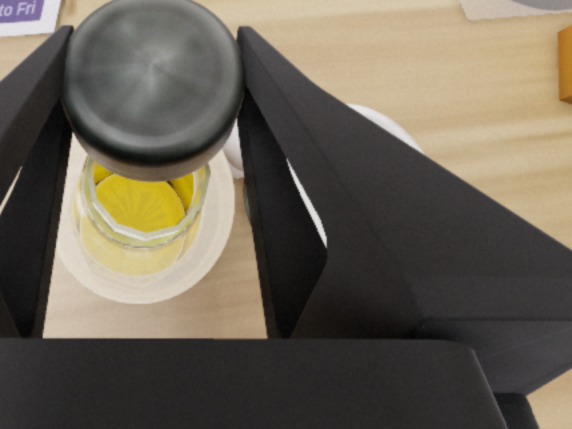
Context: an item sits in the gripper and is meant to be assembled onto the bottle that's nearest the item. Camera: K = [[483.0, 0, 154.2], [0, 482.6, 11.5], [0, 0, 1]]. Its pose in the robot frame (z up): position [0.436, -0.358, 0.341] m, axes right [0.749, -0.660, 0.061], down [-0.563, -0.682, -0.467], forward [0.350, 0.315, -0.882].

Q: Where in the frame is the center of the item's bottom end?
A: (152, 95)

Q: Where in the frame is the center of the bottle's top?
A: (148, 169)

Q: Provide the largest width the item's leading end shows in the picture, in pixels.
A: 170 px

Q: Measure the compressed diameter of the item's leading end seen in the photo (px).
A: 160 px

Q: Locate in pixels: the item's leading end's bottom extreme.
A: (152, 183)

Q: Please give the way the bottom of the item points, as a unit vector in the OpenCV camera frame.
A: [0.01, 0.52, 0.85]

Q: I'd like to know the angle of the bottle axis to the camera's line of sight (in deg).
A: 10 deg

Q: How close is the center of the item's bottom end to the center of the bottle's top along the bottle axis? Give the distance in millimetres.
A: Unclear from nearly end-on: roughly 19 to 34 mm. A look from the side would settle it.

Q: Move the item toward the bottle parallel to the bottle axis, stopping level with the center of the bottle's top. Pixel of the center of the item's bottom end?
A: (146, 125)

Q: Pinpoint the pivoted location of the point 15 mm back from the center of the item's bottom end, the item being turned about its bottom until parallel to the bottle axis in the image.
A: (156, 73)

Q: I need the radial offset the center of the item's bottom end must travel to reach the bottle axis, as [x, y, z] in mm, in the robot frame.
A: [-8.0, -9.9, 0.0]

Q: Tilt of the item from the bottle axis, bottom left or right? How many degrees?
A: right, 4 deg

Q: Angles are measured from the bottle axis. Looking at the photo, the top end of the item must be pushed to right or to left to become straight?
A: right

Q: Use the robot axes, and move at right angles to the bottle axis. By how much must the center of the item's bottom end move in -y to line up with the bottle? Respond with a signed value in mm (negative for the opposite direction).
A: 9.9

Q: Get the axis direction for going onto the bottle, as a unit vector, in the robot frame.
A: [0.00, 0.00, -1.00]

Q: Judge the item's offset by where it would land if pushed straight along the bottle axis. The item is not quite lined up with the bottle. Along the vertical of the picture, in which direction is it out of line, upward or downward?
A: Upward

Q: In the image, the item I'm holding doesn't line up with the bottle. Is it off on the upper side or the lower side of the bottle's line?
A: upper

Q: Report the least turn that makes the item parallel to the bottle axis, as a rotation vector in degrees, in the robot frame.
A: [5, 0, 0]

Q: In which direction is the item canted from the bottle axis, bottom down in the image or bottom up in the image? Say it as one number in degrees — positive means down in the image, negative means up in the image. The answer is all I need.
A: 4

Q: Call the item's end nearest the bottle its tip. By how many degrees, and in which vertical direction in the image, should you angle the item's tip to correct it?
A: 4° up

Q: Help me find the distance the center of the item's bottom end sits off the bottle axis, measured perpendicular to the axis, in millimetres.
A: 12.7 mm
